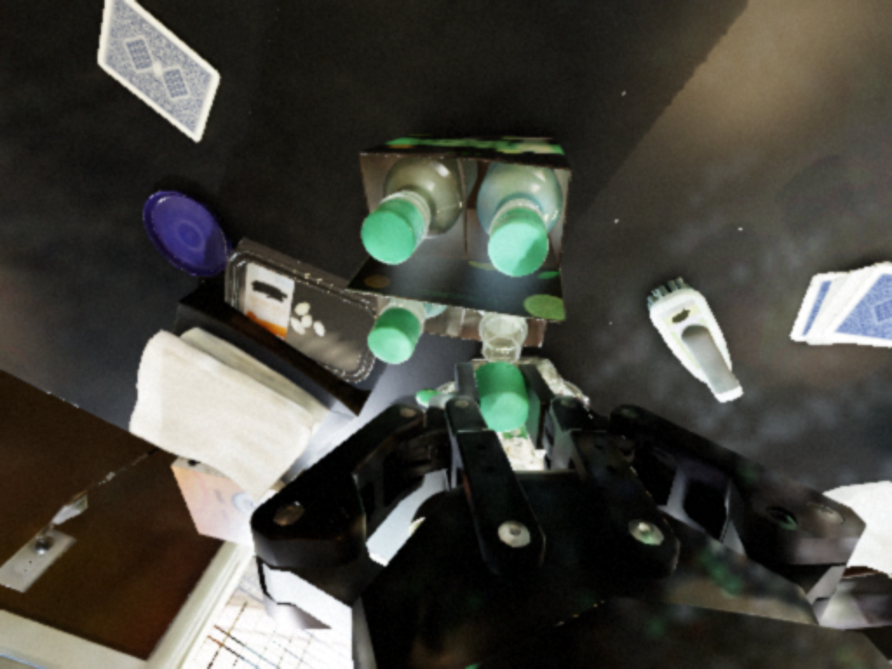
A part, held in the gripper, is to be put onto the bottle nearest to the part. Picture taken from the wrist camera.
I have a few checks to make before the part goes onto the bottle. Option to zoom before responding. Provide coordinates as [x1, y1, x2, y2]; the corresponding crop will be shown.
[400, 280, 580, 460]
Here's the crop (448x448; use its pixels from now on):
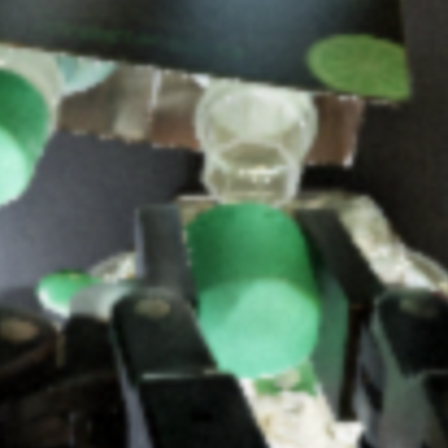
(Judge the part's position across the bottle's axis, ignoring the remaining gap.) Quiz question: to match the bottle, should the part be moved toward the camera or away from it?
Toward it
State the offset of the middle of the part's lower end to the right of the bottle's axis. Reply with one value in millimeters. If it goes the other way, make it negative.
-1.3
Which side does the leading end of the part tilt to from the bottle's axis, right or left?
Left
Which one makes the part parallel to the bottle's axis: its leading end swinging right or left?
Right
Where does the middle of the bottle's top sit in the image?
(251, 176)
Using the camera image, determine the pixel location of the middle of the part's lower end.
(238, 255)
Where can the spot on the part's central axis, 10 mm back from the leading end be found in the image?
(245, 291)
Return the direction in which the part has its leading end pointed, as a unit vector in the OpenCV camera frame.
[0.00, -0.52, 0.85]
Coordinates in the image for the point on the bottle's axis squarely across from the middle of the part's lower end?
(246, 248)
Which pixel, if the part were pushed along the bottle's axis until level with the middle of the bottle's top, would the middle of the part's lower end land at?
(244, 182)
